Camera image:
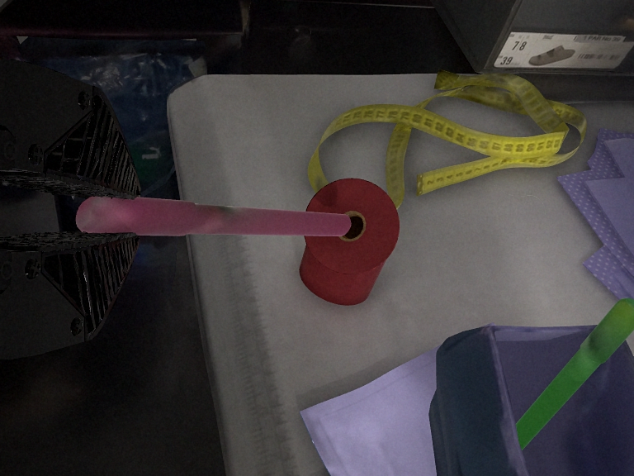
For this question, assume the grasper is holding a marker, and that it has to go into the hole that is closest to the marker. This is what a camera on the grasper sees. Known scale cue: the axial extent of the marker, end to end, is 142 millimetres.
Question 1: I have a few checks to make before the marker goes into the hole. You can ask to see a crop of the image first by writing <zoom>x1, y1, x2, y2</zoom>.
<zoom>300, 180, 400, 280</zoom>
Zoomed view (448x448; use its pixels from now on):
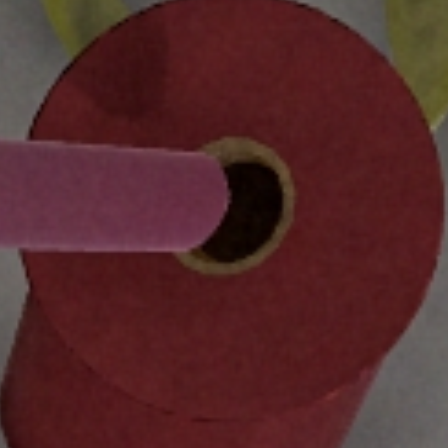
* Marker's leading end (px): (205, 201)
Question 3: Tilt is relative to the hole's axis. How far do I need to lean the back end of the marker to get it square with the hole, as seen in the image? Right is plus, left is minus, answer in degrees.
31.1°
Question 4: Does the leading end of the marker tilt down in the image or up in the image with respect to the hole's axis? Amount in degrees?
0.6° down
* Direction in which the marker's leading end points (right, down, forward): [0.60, 0.01, 0.80]
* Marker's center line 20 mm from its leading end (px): (98, 195)
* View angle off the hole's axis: 3.1°
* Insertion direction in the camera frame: [0.11, 0.00, 0.99]
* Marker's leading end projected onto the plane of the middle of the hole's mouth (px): (212, 204)
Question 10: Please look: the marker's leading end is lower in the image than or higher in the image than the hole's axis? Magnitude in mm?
0 mm
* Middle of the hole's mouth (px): (227, 206)
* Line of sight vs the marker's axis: 34.5°
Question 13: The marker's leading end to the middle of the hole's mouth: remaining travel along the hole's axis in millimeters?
Unclear from nearly end-on: probably 0 to 31 mm. A side view would settle it.
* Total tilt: 31.1°
